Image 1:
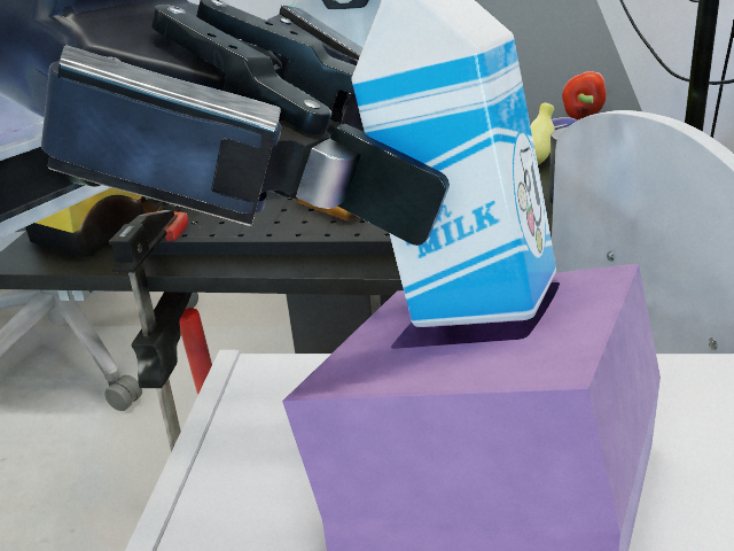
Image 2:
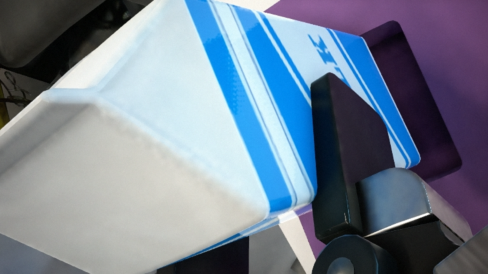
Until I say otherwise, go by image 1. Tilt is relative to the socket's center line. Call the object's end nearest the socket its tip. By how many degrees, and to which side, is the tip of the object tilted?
2° to the left
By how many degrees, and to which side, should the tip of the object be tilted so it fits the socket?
2° to the right
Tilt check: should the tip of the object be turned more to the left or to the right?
right
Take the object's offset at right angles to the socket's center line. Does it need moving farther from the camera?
No.
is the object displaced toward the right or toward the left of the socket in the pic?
toward the right
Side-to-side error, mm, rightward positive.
4 mm
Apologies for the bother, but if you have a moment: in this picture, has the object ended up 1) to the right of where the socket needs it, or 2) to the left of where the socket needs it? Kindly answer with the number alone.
1
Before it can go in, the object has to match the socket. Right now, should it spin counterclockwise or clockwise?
clockwise
